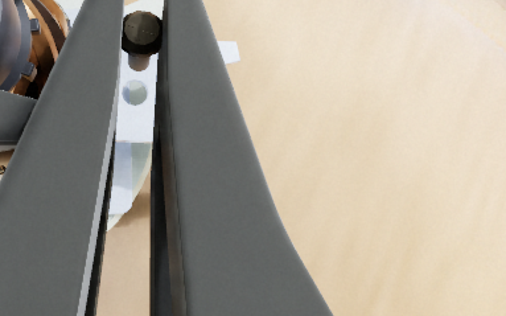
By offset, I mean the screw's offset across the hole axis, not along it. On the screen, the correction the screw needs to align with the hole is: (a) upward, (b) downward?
(a) upward
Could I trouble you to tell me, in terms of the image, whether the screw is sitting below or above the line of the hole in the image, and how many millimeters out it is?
Below, 2 mm
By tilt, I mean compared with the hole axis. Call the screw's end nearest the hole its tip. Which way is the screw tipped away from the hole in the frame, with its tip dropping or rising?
dropping
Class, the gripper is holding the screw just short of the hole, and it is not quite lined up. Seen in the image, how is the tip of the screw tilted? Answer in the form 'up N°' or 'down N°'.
down 9°
